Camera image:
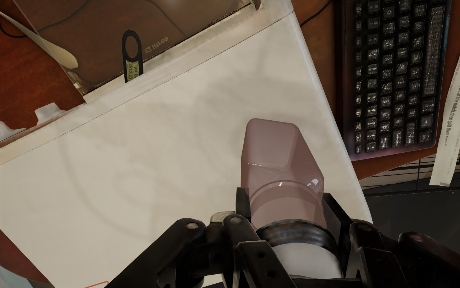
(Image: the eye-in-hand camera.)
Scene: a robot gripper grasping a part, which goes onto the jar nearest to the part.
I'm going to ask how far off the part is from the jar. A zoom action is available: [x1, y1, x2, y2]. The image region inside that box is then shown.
[230, 158, 360, 288]
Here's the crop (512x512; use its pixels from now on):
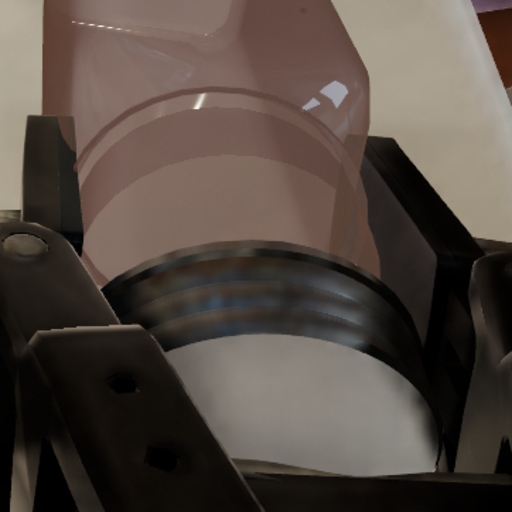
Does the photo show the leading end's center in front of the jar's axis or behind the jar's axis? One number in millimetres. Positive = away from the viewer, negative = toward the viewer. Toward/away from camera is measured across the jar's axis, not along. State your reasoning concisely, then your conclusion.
Leading end at (236, 368), jar at (226, 284)
Gap along the axis ≈ 3.2 mm
Pushed straight on, it lands at (233, 350)
Its miss has a component of 65.9 px away from the viewer
Scale that way ≈ 6.43 px/mm
Offset = 65.9 / 6.43 = 10.2 mm
=> 10.2
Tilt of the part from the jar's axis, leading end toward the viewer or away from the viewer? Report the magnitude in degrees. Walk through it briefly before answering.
Leading end at (236, 368)
10 mm back along its center line: (247, 441)
If it were straight, that would be at (246, 433)
The difference has a component of 9.0 px away from the viewer
At about 6.59 px/mm, that's 9.0 / 6.59 = 1.4 mm
Its tail end leans asin(1.4 / 10) = 8° that way, so its leading end points toward the viewer
=> 8° toward
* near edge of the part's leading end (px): (216, 239)
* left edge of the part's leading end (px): (60, 385)
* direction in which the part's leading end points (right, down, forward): [0.06, -0.51, 0.86]
